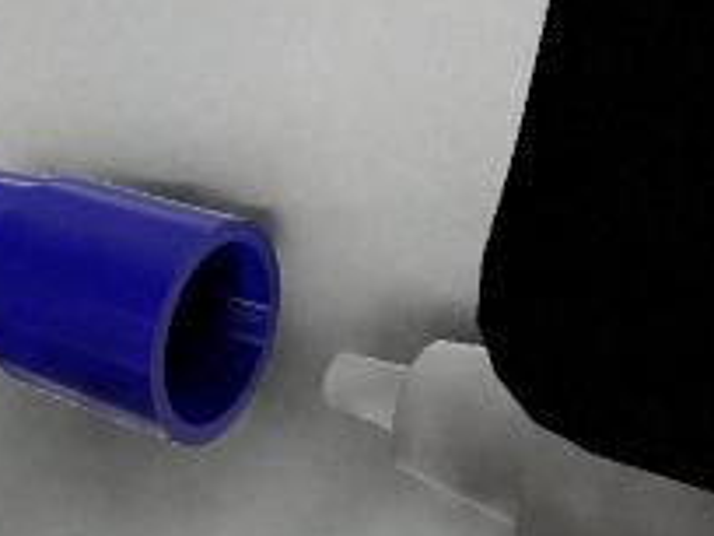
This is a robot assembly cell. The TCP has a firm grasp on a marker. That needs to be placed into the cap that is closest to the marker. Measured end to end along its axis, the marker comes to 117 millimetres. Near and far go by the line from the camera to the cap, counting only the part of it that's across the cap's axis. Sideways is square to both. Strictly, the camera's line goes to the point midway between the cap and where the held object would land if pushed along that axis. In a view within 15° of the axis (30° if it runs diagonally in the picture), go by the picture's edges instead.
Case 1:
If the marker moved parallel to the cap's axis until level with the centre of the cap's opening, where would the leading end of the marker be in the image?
[227, 344]
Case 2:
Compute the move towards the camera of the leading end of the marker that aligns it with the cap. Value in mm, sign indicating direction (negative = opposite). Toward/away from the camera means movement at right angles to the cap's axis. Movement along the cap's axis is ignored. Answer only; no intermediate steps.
2
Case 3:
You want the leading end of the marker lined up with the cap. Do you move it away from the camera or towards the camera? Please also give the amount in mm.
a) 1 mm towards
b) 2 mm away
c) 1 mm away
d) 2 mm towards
d
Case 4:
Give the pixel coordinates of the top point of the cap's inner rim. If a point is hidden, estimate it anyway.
[247, 242]
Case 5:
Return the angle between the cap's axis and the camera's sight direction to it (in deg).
61
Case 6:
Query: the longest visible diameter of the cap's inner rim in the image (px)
190
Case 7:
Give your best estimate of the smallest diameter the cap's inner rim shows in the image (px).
94
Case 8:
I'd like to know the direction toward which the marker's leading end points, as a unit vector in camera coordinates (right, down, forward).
[-0.91, -0.17, 0.37]
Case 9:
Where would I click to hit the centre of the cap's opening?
[219, 333]
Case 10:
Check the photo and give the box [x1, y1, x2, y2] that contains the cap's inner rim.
[164, 240, 269, 425]
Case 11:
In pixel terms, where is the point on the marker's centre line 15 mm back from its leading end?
[520, 436]
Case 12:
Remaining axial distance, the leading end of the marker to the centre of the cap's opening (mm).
10 mm
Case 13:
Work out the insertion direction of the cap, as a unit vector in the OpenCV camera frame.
[-0.92, -0.14, 0.36]
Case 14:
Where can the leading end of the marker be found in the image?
[337, 377]
